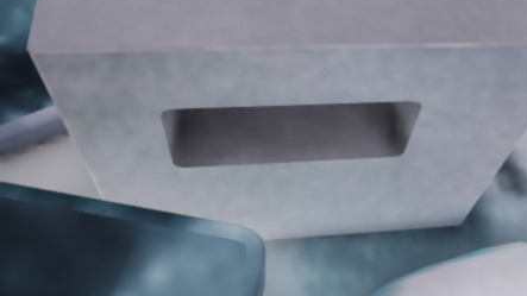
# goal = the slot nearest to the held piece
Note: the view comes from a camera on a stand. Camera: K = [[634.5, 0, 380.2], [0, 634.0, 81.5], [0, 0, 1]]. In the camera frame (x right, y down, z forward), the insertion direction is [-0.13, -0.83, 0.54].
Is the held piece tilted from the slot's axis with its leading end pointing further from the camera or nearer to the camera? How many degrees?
Nearer, 7 degrees
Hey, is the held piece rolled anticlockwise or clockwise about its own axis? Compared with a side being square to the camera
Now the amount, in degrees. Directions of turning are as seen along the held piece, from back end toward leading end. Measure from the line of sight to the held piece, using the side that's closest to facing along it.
Anticlockwise, 15 degrees
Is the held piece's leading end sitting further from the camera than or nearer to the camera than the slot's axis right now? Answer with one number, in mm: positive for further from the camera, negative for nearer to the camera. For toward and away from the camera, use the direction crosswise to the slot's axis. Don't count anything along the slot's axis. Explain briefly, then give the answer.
Leading end at [126, 219], slot at [294, 135]
Gap along the axis ≈ 19.8 mm
Pushed straight in, it lands at [135, 110]
Its miss has a component of 27.8 px nearer to the camera
Scale that way ≈ 2.74 px/mm
Offset = 27.8 / 2.74 = 10.1 mm
Answer: -10.1
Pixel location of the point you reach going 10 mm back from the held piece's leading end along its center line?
[103, 284]
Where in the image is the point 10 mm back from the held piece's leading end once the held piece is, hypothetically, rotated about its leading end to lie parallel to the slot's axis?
[120, 283]
